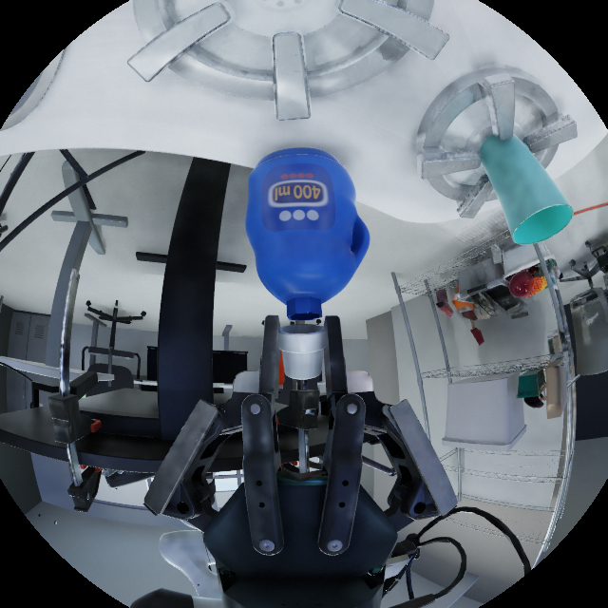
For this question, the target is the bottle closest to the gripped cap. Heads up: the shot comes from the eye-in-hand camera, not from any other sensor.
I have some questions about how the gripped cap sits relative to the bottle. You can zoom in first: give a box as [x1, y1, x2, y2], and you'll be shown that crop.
[240, 280, 360, 400]
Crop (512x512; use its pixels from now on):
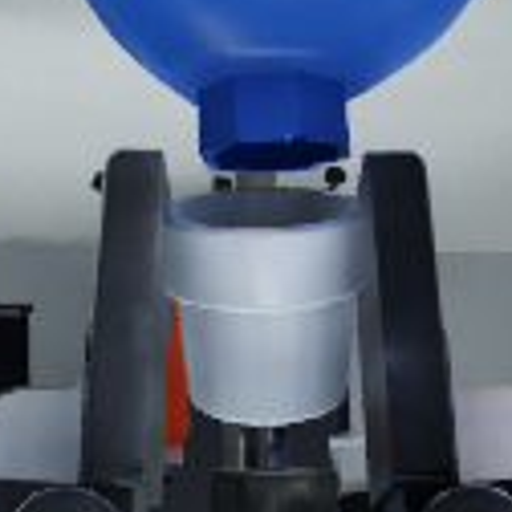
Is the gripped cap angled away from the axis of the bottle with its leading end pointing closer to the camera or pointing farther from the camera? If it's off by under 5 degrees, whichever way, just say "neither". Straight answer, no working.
closer
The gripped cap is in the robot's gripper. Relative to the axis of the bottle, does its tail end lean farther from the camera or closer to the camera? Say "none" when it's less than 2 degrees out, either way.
farther
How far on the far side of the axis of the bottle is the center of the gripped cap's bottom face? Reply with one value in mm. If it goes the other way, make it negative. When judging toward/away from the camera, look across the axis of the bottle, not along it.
-8.3
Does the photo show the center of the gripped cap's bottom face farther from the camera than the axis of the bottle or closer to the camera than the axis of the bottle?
closer
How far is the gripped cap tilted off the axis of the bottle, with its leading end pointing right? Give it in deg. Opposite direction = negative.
+1
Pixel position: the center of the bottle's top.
(276, 157)
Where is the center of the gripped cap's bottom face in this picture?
(262, 206)
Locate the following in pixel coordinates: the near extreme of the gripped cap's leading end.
(262, 231)
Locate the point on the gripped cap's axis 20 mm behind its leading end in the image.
(268, 367)
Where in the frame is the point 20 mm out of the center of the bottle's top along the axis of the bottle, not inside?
(284, 316)
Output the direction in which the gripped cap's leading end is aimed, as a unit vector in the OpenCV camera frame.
[-0.03, -0.99, -0.11]
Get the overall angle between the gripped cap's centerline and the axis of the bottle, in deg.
23 degrees
